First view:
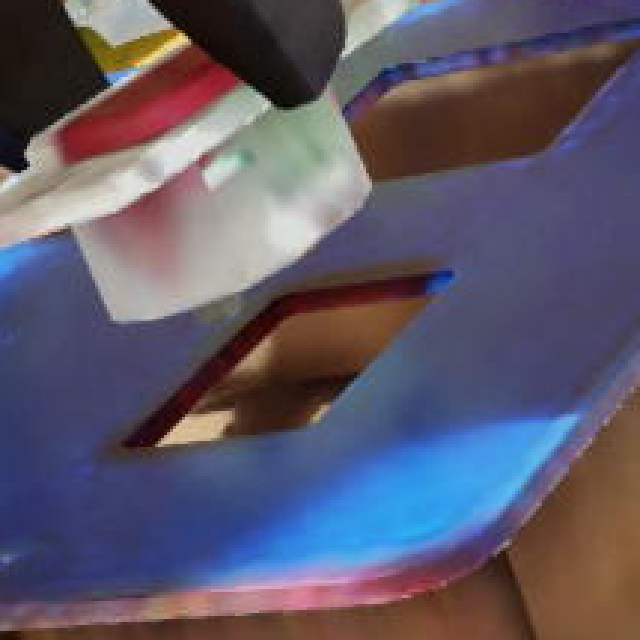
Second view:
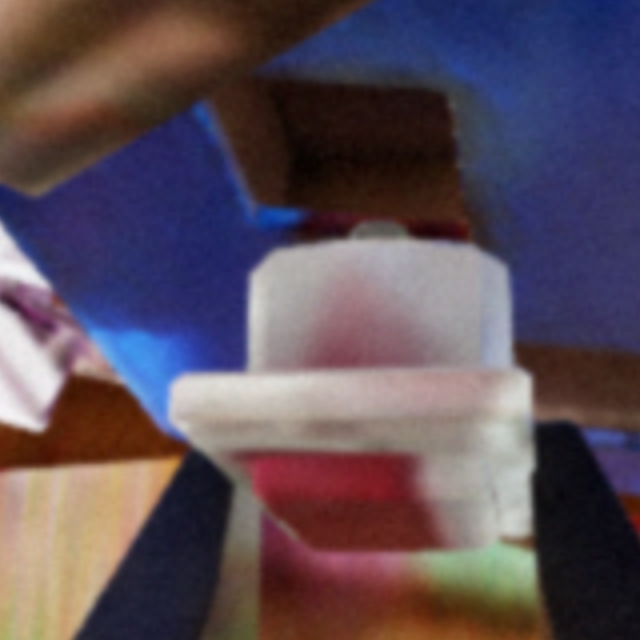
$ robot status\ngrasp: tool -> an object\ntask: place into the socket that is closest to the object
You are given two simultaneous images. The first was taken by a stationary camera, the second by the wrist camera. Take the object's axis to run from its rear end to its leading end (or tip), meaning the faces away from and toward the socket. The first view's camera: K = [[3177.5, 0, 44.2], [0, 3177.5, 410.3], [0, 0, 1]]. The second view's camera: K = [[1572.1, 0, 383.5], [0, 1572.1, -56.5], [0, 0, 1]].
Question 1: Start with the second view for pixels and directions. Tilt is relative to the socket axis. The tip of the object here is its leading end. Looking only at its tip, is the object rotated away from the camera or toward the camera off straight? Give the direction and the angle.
Toward the camera, 1.9°
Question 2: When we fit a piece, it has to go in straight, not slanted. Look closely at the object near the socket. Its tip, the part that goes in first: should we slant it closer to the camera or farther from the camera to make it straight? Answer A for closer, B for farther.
B
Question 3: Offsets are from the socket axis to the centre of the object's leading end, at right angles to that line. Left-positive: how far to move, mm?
5 mm
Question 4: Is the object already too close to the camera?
No
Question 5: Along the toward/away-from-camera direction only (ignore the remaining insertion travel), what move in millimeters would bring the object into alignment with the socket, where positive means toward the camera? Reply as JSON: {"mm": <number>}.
{"mm": 4}
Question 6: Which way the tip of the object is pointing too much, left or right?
It points too much to the left.
